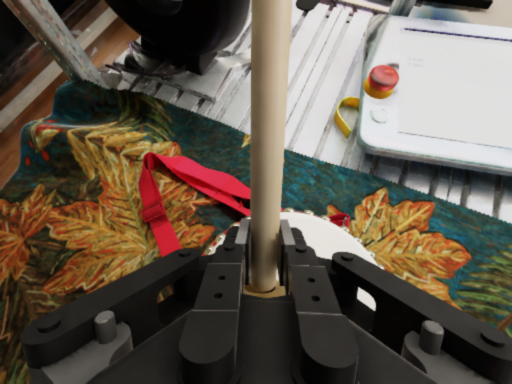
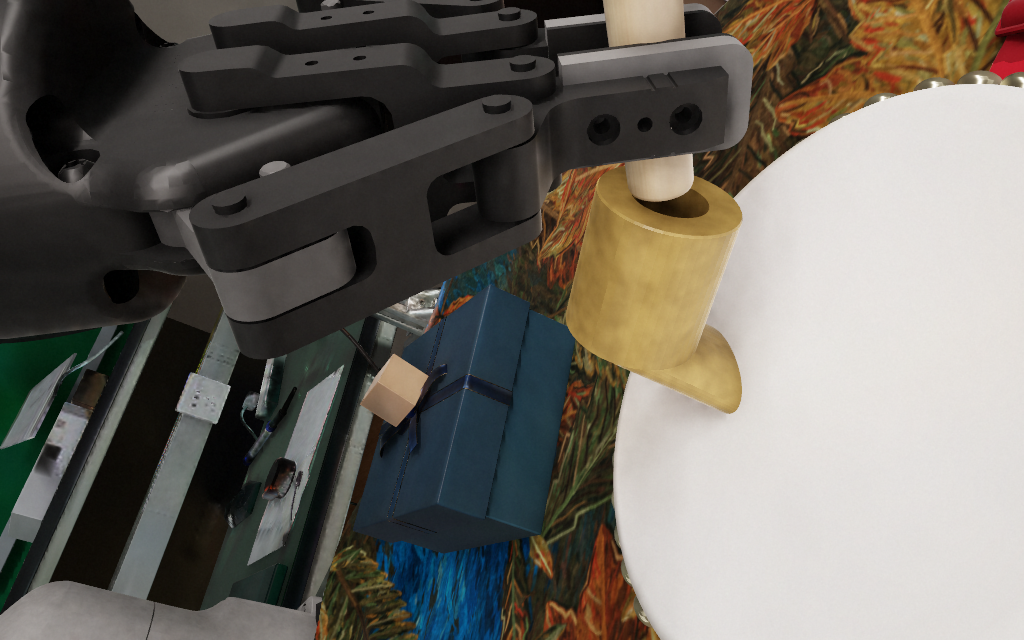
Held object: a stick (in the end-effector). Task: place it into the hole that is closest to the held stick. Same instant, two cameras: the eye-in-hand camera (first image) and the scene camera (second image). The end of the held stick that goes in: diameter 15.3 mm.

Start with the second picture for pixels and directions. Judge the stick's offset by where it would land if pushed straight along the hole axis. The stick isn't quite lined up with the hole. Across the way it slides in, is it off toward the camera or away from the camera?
toward
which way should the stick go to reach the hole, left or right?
right
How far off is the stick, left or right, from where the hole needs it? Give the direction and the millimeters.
2.7 mm left
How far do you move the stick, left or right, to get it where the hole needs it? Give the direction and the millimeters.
2.7 mm right
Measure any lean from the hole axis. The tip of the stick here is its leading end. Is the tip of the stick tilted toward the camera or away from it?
away
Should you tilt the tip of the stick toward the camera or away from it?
toward
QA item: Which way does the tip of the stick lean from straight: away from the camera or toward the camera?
The tip leans 8° away from the camera.
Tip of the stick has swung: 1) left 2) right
2
